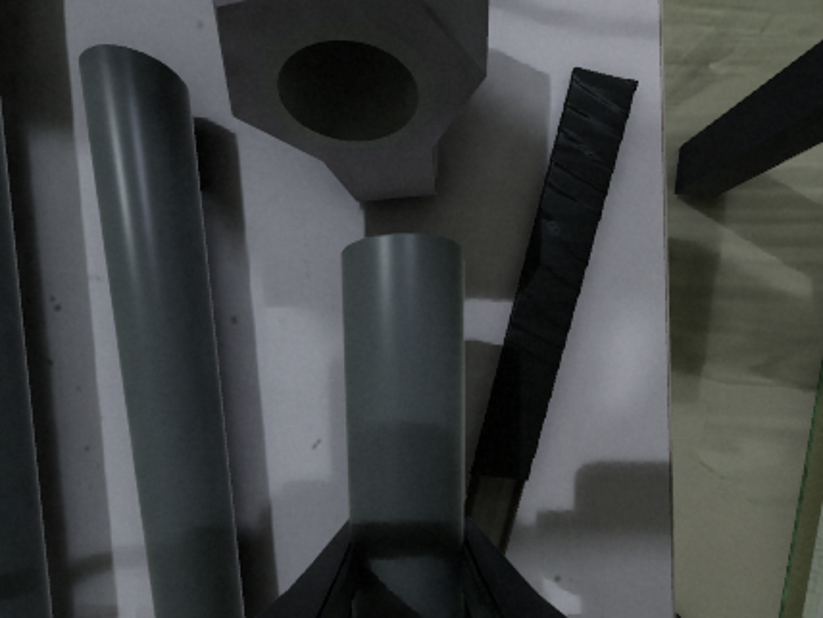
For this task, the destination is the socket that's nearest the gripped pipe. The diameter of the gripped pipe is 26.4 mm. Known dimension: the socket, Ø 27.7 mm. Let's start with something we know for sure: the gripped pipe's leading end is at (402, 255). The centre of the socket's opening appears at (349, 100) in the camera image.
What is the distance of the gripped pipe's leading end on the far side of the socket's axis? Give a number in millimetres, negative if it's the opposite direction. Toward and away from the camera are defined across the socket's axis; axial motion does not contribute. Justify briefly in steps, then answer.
Leading end at (402, 255), socket at (349, 100)
Gap along the axis ≈ 29.1 mm
Pushed straight in, it lands at (403, 107)
Its miss has a component of 5.6 px further from the camera
Scale that way ≈ 3.42 px/mm
Offset = 5.6 / 3.42 = 1.6 mm
Answer: 1.6

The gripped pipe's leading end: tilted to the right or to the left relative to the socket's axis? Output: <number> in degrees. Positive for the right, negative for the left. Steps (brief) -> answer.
Leading end at (402, 255)
50 mm back along its center line: (405, 480)
If it were straight, that would be at (400, 478)
The difference has a component of 4.8 px to the right
At about 4.31 px/mm, that's 4.8 / 4.31 = 1.1 mm
Its back end leans asin(1.1 / 50) = 1° that way, so its leading end points to the left
Answer: -1

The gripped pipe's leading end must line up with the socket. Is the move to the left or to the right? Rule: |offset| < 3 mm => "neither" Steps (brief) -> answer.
Leading end at (402, 255), socket at (349, 100)
Gap along the axis ≈ 29.1 mm
Pushed straight in, it lands at (403, 107)
Its miss has a component of 53.4 px to the right
Scale that way ≈ 4.92 px/mm
Offset = 53.4 / 4.92 = 10.9 mm
Answer: Left

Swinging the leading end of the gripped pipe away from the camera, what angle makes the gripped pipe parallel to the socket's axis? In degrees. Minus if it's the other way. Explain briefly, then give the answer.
Leading end at (402, 255)
50 mm back along its center line: (405, 480)
If it were straight, that would be at (400, 478)
The difference has a component of 1.9 px nearer to the camera
At about 1.46 px/mm, that's 1.9 / 1.46 = 1.3 mm
Its back end leans asin(1.3 / 50) = 1° that way, so its leading end points further from the camera
Answer: -1
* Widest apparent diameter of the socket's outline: 142 px
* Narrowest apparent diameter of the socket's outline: 99 px
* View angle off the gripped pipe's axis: 73°
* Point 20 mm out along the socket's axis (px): (350, 206)
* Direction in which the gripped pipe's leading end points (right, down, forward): [-0.02, -0.99, -0.10]
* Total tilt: 2°
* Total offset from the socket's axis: 11.0 mm
